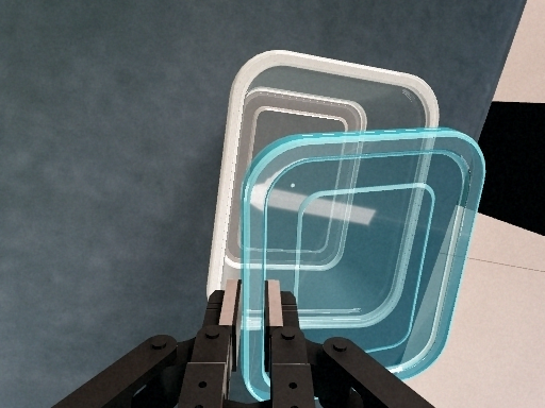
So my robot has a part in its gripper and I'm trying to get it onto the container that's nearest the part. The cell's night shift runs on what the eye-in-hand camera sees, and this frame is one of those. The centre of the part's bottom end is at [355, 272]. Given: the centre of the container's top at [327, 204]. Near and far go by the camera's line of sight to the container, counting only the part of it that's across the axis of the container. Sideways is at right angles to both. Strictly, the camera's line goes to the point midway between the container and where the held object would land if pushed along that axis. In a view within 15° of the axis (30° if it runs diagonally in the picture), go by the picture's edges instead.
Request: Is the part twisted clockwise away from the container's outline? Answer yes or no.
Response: No
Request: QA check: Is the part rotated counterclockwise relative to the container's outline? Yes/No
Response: Yes
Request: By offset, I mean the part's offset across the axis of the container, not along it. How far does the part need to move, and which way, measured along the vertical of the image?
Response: 20.4 mm toward the top
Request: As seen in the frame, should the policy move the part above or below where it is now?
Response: Above
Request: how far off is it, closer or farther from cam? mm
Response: farther, 24.0 mm
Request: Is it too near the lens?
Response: No
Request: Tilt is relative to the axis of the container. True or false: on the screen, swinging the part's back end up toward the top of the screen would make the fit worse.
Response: False
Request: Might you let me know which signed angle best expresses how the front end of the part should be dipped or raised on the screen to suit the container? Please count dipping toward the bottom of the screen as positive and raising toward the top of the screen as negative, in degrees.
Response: +8°
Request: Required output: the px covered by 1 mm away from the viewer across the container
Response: 1.7
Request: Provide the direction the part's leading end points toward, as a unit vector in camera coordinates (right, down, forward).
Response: [-0.27, -0.39, 0.88]
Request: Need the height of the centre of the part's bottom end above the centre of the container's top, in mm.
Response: 20.6 mm
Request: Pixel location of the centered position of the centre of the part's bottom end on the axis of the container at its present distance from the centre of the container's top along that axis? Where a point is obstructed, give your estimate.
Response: [345, 214]
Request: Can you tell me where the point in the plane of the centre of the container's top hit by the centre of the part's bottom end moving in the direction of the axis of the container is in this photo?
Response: [337, 258]
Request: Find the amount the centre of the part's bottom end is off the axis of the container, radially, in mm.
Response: 31.5 mm
